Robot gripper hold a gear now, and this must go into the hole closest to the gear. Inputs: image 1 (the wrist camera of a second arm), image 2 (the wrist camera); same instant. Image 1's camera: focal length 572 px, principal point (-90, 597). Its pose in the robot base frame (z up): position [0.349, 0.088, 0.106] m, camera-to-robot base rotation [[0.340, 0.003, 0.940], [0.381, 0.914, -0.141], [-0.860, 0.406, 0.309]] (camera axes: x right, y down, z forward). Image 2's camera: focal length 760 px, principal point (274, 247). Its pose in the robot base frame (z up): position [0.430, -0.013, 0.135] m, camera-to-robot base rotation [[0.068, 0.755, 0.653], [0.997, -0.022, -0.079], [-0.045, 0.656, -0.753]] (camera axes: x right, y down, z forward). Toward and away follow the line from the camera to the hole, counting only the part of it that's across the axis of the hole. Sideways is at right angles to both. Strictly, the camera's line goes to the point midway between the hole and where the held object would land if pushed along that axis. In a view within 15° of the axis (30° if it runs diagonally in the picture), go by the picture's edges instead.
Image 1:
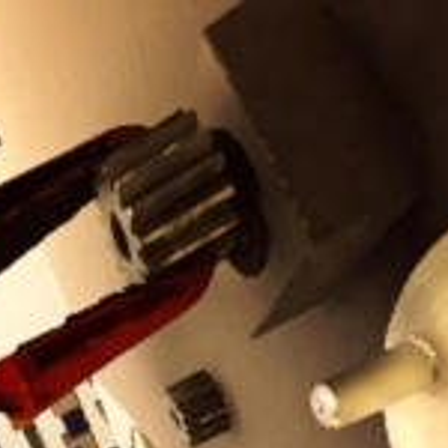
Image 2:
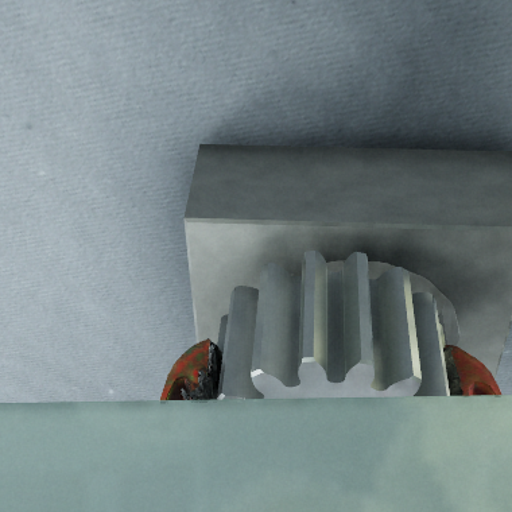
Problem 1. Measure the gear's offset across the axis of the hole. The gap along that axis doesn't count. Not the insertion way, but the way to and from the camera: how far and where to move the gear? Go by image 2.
12.1 mm farther from the camera
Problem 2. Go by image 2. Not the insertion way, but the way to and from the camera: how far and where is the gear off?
12.1 mm too close to the camera
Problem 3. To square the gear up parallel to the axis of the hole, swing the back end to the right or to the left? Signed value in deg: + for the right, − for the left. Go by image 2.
0.4
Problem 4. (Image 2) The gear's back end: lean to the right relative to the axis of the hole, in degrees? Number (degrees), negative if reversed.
-0.4
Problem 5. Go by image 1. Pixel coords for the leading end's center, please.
(204, 186)
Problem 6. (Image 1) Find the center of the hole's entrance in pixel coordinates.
(232, 207)
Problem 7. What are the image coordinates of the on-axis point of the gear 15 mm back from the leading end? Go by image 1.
(154, 217)
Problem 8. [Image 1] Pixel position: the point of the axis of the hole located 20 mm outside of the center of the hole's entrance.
(168, 245)
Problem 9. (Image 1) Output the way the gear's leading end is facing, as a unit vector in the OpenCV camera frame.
[0.86, -0.40, -0.31]
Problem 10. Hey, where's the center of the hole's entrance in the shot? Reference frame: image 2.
(351, 339)
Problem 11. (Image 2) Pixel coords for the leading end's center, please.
(330, 329)
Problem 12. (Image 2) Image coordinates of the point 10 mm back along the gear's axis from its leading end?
(330, 369)
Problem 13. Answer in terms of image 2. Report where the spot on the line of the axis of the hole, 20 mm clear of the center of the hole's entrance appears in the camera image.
(354, 416)
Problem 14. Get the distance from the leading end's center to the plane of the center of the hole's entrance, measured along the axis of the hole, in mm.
8.3
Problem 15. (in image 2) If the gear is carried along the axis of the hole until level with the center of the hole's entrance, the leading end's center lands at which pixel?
(329, 299)
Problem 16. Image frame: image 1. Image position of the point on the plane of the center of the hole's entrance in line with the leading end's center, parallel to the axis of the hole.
(233, 168)
